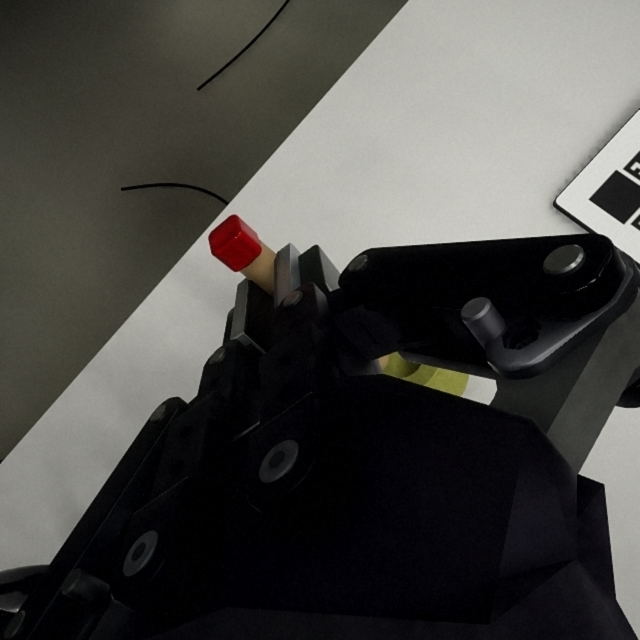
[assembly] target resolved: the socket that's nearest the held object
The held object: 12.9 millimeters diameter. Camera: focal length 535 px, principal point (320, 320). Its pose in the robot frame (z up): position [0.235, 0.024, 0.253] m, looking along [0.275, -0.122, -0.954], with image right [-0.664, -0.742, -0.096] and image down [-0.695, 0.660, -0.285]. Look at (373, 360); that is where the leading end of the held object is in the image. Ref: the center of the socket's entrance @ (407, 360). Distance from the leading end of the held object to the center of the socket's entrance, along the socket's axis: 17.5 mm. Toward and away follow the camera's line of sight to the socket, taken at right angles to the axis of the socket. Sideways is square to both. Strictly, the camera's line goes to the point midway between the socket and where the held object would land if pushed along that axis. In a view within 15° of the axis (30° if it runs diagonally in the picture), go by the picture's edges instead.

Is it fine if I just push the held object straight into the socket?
Not yet. Tilt the held object's back end 11° to the far side, pivoting on its leading end. Shift the held object 8.6 mm toward the top of the picture and 5.1 mm to the far side. Then guide it straight in.
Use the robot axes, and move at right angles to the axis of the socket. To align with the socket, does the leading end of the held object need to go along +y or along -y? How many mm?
8.7 mm -y
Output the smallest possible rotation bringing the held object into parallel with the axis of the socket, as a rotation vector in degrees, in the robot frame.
[-2, 11, -2]
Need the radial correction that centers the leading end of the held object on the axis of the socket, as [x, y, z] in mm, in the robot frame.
[4.6, -8.7, -1.9]
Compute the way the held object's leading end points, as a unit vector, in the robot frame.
[-0.51, -0.19, -0.84]
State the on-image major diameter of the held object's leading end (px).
34
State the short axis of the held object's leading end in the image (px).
26
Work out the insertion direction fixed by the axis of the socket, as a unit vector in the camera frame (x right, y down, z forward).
[0.66, 0.54, 0.52]
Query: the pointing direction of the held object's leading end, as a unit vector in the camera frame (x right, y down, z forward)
[0.56, 0.47, 0.68]
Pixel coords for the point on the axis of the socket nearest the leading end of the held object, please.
(381, 337)
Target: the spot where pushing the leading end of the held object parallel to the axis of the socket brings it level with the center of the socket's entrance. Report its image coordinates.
(400, 381)
